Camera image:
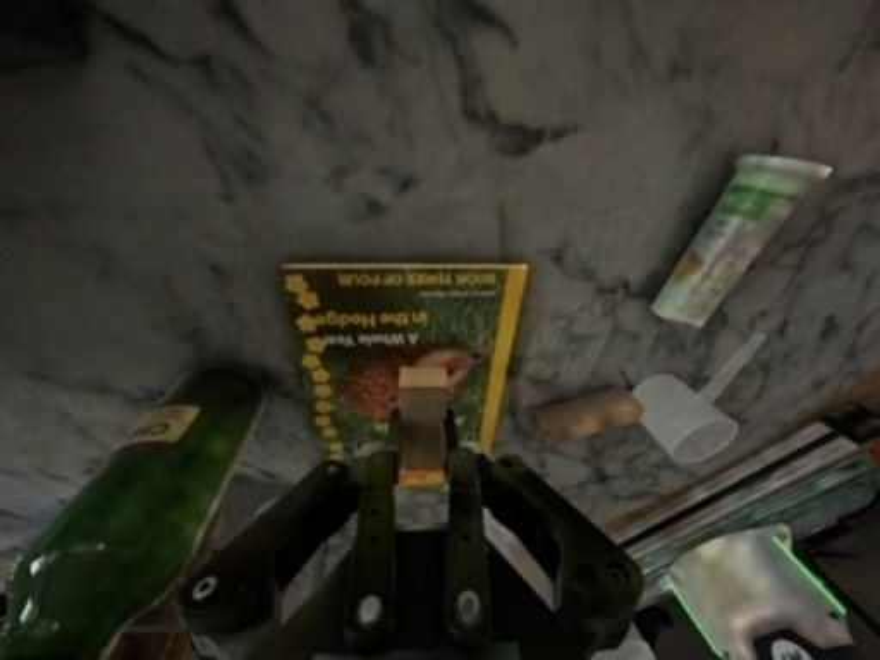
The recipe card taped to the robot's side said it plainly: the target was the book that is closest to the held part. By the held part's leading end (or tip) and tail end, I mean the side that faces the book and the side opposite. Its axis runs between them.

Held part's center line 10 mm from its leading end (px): (424, 426)
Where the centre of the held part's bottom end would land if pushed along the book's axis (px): (421, 390)
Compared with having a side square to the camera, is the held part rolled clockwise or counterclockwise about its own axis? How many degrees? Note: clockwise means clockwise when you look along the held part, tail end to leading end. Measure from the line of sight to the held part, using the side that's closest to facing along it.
1° counterclockwise
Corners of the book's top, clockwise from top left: (278, 267), (530, 268), (485, 477), (332, 494)
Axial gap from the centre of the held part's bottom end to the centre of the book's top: 20.3 mm
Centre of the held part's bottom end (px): (424, 413)
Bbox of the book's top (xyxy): [278, 267, 530, 494]
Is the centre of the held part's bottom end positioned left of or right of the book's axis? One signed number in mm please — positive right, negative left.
+7.1
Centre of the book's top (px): (411, 403)
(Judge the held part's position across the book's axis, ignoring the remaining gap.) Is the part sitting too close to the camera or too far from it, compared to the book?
Too close
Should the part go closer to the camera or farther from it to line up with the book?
Farther
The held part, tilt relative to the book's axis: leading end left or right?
Right
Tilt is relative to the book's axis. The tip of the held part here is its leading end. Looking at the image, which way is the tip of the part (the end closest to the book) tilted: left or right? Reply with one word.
right
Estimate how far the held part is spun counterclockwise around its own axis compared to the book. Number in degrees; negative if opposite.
+2
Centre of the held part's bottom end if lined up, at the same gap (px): (413, 426)
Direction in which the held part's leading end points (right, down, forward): [-0.04, -0.54, 0.84]
